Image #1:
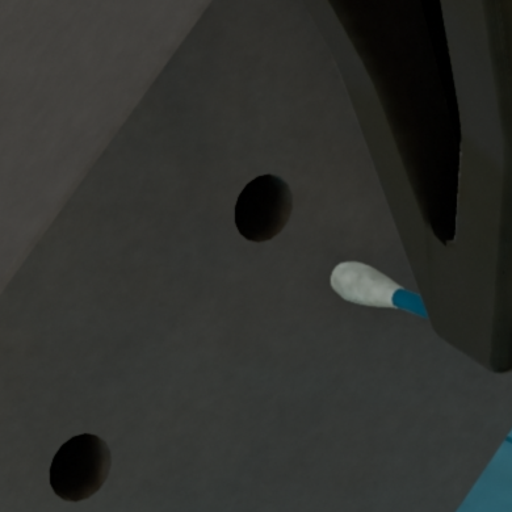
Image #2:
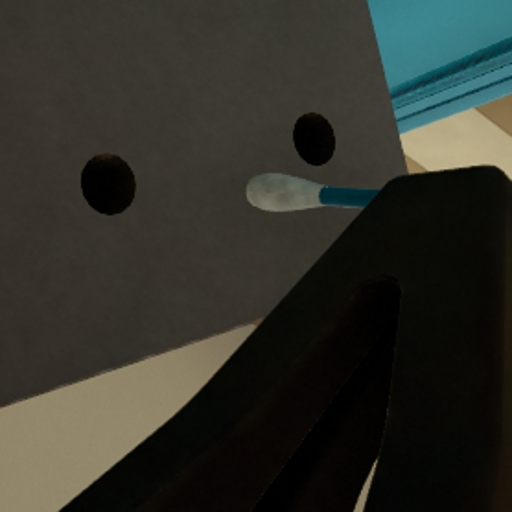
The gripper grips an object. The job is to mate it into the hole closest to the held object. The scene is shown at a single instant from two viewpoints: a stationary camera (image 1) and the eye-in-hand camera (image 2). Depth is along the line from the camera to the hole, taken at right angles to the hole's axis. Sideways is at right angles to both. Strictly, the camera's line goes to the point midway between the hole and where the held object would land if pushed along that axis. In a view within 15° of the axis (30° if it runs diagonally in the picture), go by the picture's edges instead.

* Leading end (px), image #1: (339, 276)
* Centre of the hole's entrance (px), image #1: (263, 208)
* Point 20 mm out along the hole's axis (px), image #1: (355, 251)
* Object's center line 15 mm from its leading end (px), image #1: (402, 299)
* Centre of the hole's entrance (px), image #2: (108, 184)
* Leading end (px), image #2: (251, 190)
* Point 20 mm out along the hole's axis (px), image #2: (182, 163)
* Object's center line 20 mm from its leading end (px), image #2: (358, 198)
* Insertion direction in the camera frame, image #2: [-0.56, 0.14, 0.81]
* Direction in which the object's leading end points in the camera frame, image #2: [-0.58, -0.04, 0.81]
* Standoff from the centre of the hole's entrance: 27 mm
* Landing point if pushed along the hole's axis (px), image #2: (145, 214)
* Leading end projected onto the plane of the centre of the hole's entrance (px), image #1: (215, 216)
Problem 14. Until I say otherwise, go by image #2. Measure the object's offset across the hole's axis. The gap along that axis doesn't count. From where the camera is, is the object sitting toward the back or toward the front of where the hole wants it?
back
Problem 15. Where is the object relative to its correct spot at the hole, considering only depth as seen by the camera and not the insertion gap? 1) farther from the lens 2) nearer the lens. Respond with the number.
1
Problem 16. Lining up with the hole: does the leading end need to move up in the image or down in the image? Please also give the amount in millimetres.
Up, 6 mm
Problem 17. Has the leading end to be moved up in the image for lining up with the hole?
Yes
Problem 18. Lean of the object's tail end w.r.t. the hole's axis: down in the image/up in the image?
Down
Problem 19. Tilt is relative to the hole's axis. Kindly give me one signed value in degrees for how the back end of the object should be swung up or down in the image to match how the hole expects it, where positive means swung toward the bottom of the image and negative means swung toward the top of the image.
-10°
